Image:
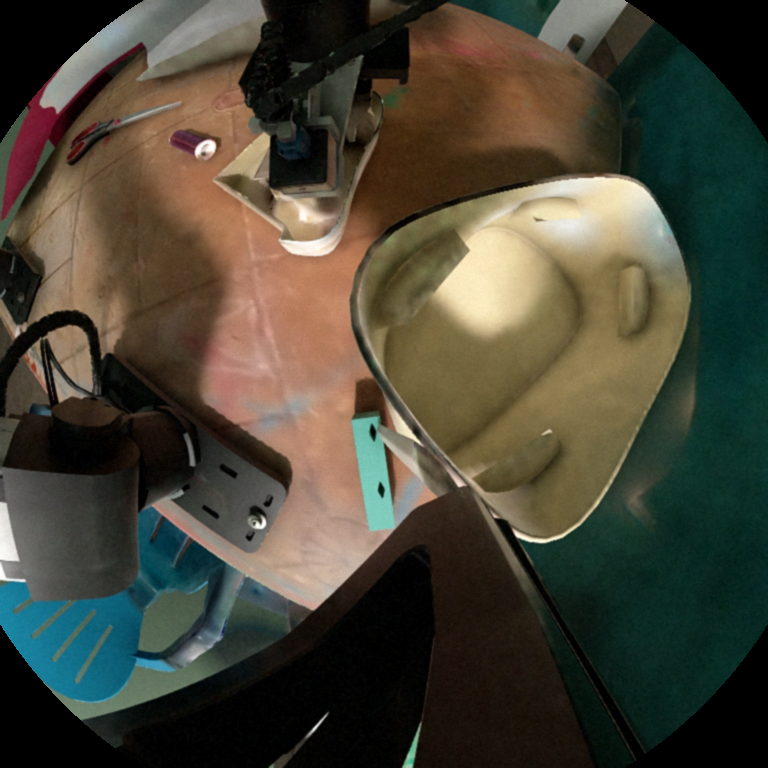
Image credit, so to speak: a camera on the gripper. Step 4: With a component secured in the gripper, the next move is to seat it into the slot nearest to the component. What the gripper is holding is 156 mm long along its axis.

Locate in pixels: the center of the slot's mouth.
(372, 432)
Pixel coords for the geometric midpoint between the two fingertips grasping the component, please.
(464, 519)
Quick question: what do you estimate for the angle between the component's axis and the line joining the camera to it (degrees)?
8
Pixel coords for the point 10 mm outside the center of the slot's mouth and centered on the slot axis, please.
(372, 435)
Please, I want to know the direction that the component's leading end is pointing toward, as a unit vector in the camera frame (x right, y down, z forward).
[-0.12, 0.05, 0.99]
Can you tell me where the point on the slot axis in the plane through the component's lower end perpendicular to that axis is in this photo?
(372, 433)
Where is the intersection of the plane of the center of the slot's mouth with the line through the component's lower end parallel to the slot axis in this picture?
(378, 429)
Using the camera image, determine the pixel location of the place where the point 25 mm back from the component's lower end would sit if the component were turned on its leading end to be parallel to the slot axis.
(379, 437)
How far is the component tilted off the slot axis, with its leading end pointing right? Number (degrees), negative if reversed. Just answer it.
-5
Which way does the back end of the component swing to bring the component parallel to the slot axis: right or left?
Left
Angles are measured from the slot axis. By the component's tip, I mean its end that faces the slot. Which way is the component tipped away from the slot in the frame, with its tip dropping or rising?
dropping
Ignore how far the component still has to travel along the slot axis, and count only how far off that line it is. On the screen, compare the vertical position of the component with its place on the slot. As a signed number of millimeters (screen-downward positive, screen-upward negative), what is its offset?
-2 mm
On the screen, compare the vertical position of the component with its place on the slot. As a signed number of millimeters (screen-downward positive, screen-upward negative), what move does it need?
+2 mm
